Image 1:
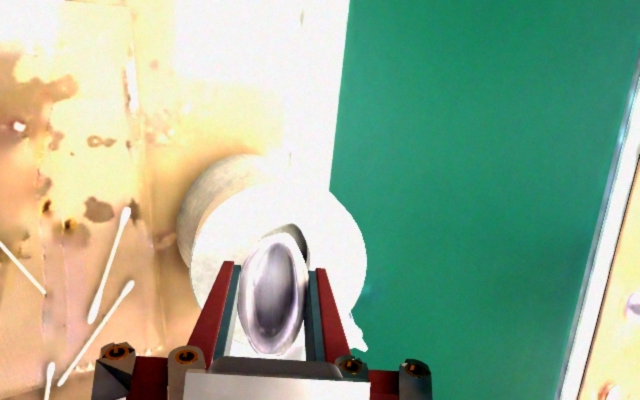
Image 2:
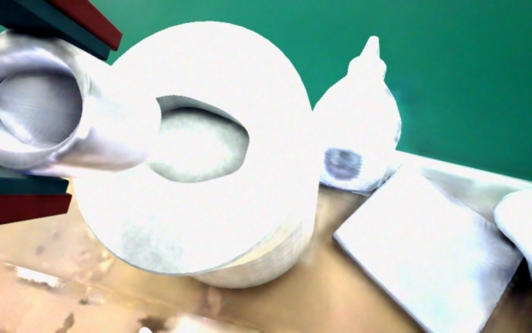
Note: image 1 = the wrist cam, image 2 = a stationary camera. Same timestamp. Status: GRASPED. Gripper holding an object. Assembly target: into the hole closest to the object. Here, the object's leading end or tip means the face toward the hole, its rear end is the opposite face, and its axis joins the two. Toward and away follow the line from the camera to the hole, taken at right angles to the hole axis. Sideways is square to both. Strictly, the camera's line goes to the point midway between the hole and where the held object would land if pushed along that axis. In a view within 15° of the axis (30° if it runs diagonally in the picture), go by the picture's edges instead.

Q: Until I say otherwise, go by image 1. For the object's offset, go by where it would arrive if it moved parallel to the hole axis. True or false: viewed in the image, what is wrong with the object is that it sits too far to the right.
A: False
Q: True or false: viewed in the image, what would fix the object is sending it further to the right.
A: True
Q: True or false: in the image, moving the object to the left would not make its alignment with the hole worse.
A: False
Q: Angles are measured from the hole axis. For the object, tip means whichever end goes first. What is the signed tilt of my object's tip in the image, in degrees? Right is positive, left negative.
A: 3.6°
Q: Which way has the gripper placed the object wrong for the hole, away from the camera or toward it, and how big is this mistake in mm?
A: Toward the camera, 7.3 mm.
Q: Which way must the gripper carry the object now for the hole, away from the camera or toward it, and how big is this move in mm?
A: Away from the camera, 7.3 mm.
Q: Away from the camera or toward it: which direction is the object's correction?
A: Away from the camera.
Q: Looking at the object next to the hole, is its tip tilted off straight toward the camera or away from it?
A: Its tip is tilted off away from the camera.
